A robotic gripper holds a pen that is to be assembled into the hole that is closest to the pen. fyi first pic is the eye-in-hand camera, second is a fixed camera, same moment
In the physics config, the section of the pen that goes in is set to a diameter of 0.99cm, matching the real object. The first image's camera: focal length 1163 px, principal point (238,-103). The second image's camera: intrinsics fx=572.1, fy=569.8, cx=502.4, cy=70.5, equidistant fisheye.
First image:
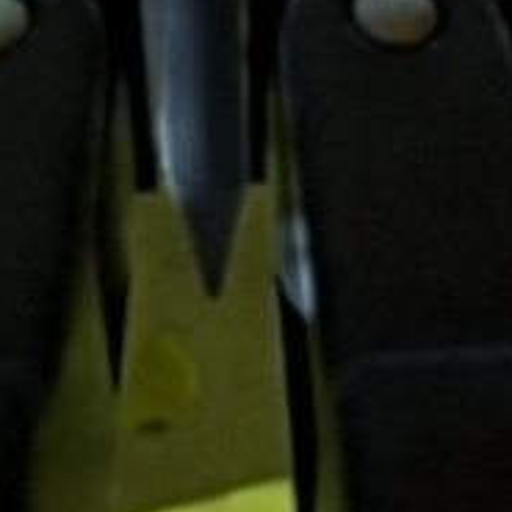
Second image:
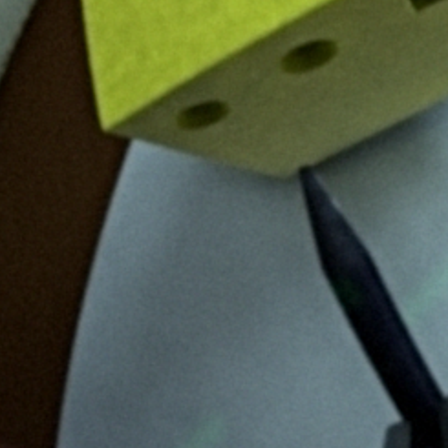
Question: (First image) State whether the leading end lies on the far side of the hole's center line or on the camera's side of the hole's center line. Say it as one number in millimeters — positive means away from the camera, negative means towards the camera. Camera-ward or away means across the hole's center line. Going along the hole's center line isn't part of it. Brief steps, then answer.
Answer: The first image: leading end at (213,289), hole at (146,381)
The second image: leading end at (302,166), hole at (309,57)
Let g be the gap along the axis, d the offset away from the first image's camera, and s the offset to the right in the first image
s ≈ 8.9 mm
In the first image it looks 8.4 mm out along the axis: 0.42 g + 0.91 d - 0.06 s = 8.4
In the second image it looks 18.3 mm out along the axis: 0.9 g + 0.43 d + 0.05 s = 18.3
Solving: g = 19.4 mm, d = 0.8 mm
=> 0.8
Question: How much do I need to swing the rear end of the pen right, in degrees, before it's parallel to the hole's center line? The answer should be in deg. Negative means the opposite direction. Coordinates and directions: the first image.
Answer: -1
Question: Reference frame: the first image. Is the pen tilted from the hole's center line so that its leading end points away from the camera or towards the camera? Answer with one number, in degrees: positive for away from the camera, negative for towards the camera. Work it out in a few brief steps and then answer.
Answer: If it were straight, the pen would be seen about 28° from end-on
It's seen about 42° from end-on
Its rear end leans 42 - 28 = 14° away from the camera, so its leading end points towards the camera
=> -14
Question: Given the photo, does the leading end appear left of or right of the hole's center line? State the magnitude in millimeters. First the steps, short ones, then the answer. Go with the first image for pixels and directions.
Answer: Leading end at (213,289), hole at (146,381)
Gap along the axis ≈ 19.3 mm
Pushed straight in, it lands at (215,365)
Its miss has a component of 70.9 px right
Scale that way ≈ 7.98 px/mm
Offset = 70.9 / 7.98 = 8.9 mm
=> 8.9 mm right
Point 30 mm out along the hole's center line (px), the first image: (131,257)
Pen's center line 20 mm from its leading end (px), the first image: (210,157)
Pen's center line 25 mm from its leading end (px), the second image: (358,287)
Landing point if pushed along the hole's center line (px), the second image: (270,77)
